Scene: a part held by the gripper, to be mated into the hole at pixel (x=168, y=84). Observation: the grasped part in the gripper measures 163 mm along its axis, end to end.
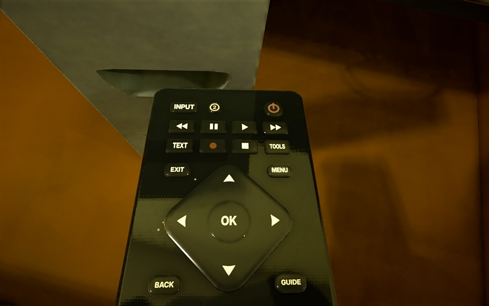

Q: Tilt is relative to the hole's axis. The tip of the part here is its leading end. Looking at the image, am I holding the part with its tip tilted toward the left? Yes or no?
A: No
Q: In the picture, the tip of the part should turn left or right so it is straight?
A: left
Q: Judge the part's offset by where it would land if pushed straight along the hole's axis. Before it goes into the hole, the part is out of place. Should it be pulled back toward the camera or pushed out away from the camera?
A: Pushed out
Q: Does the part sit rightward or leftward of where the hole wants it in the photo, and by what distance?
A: Rightward, 26.3 mm
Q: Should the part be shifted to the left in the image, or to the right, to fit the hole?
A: It should be shifted to the left.
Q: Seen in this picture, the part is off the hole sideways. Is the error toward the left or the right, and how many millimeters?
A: Toward the right, 26.3 mm
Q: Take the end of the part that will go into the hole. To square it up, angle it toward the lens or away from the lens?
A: Toward the lens
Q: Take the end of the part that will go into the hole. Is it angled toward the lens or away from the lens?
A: Away from the lens
